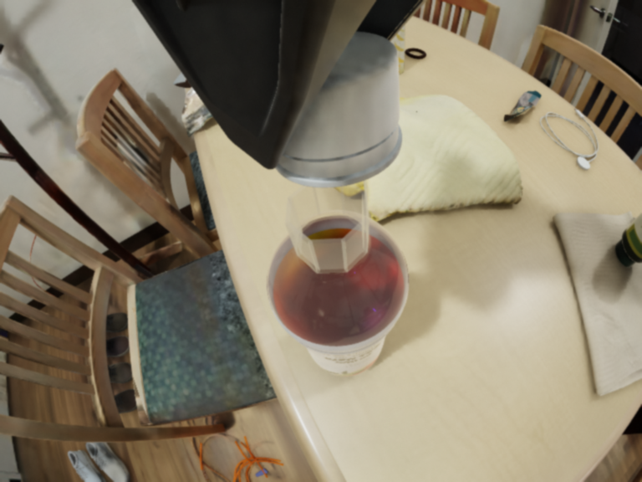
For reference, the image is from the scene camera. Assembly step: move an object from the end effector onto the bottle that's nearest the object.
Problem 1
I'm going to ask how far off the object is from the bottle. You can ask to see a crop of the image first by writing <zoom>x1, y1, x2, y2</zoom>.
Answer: <zoom>130, 20, 400, 290</zoom>
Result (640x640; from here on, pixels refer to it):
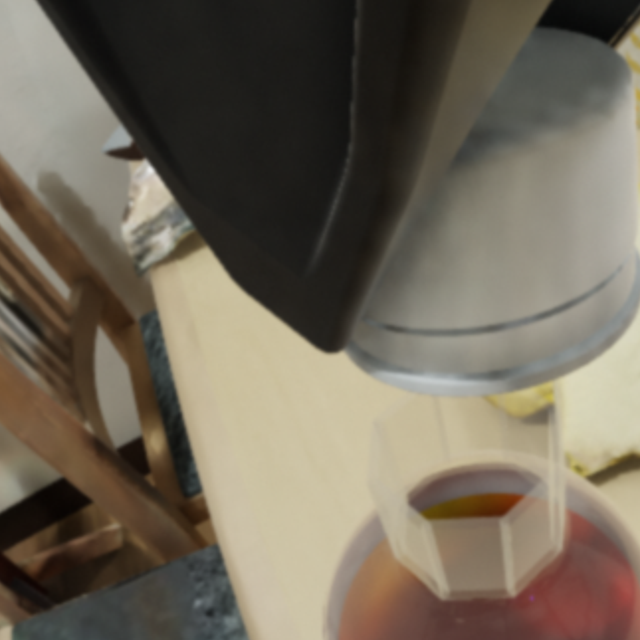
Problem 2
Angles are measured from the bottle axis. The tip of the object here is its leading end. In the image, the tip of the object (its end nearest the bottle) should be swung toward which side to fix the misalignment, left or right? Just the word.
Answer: left
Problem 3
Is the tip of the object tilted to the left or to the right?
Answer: The tip is tilted to the right.
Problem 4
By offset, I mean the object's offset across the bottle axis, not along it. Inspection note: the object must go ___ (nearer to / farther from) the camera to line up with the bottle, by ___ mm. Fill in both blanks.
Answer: Nearer to, 2.7 mm
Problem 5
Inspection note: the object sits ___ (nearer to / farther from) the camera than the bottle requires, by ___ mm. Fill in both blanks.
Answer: Farther from, 2.7 mm
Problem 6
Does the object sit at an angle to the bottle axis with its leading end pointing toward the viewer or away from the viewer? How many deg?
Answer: 3° toward
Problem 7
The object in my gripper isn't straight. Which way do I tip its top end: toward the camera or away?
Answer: Toward the camera.
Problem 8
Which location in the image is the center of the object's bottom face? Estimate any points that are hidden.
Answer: (486, 287)
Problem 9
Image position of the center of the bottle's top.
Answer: (463, 443)
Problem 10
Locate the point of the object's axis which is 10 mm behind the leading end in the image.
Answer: (470, 204)
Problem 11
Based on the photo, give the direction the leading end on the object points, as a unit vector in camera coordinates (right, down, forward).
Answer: [0.18, 0.55, 0.82]
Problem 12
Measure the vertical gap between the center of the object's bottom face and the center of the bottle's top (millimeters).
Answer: 21.9
